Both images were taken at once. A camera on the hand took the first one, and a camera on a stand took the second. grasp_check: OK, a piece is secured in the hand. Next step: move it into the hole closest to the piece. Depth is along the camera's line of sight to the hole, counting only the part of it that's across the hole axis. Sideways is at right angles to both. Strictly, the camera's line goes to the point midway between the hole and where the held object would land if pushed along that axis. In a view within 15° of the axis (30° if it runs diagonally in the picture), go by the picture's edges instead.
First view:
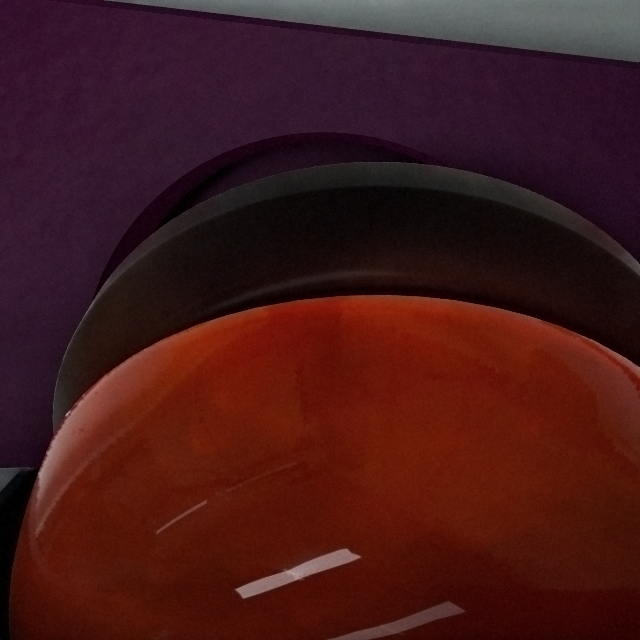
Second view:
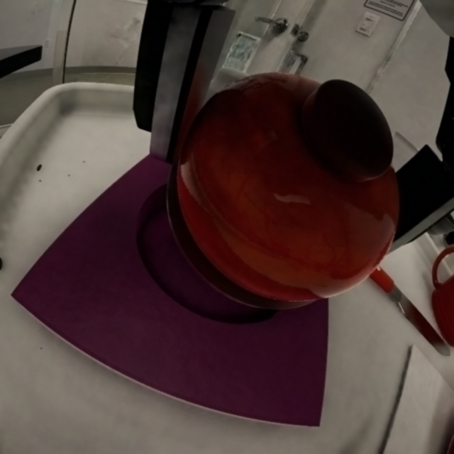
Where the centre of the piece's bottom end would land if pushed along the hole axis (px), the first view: (370, 390)
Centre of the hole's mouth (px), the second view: (229, 234)
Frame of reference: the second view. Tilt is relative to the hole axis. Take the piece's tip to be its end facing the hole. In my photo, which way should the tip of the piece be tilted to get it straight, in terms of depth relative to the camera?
Toward the camera
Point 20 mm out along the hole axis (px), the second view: (249, 199)
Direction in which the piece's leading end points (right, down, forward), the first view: [0.06, -0.58, 0.81]
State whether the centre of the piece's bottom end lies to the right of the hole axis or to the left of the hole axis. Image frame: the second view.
Right
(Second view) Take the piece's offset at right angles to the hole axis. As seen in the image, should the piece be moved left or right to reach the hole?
Left
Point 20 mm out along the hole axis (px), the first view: (311, 428)
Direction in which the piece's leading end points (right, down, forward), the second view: [-0.26, 0.29, 0.92]
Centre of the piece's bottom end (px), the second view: (272, 202)
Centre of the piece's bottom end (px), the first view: (371, 444)
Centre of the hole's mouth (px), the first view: (321, 384)
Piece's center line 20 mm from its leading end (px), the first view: (371, 595)
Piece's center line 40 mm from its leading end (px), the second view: (348, 133)
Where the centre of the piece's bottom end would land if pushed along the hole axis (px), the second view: (245, 242)
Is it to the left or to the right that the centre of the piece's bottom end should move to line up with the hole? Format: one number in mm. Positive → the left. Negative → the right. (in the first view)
7.4
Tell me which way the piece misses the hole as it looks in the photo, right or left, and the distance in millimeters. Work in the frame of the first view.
Right, 7.4 millimeters
